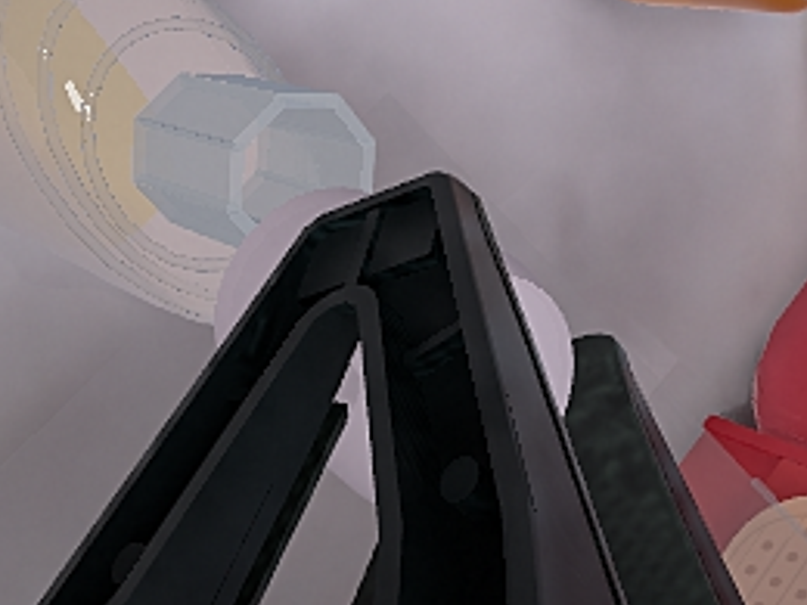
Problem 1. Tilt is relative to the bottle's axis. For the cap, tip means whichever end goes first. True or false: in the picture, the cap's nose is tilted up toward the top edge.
True
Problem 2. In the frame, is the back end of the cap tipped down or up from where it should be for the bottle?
down
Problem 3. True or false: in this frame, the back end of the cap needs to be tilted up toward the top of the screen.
True
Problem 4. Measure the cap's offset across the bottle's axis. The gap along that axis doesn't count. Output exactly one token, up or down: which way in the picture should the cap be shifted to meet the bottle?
up
